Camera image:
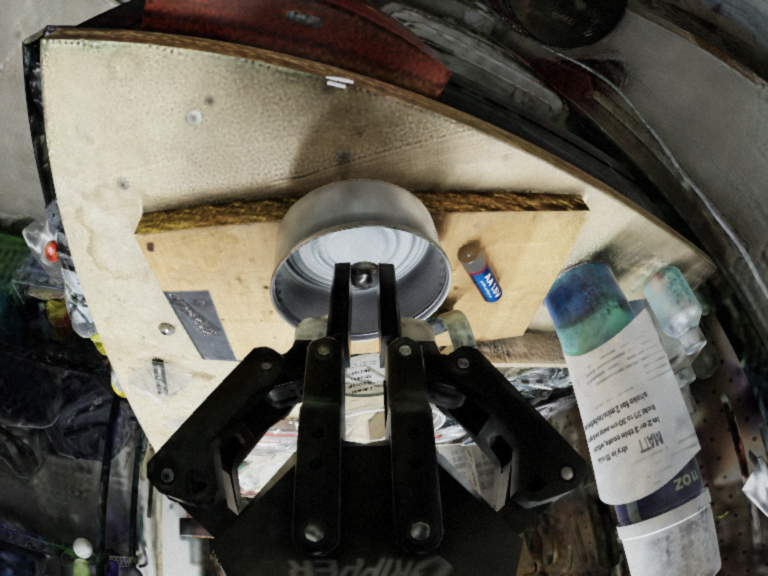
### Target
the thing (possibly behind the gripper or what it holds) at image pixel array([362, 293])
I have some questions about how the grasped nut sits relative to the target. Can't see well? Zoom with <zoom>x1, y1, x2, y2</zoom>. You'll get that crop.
<zoom>160, 0, 610, 450</zoom>
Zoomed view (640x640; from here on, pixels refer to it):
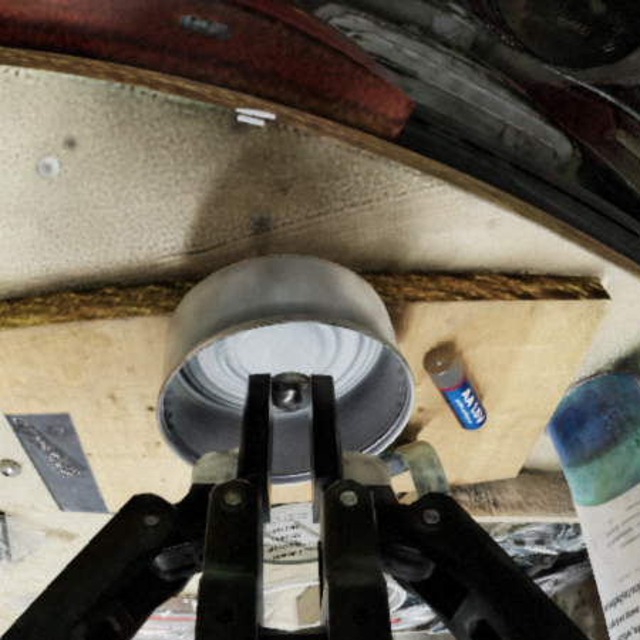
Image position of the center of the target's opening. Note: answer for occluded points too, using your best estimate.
[287, 417]
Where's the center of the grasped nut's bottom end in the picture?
[290, 388]
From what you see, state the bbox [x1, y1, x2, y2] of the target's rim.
[160, 324, 410, 482]
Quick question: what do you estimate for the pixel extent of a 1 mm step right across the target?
3.0
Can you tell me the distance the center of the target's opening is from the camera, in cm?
17.7 cm
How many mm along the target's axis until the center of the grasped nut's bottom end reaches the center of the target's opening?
5.1 mm
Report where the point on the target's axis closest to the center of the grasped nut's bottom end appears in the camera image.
[289, 430]
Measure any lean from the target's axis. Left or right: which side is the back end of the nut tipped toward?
Left
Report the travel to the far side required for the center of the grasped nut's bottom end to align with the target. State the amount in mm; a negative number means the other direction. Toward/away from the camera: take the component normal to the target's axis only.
20.8
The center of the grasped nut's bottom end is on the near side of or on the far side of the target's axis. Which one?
near side
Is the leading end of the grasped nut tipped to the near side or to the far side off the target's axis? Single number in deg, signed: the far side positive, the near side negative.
2
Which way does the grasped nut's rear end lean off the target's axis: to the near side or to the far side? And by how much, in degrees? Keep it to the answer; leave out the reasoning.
2° to the near side
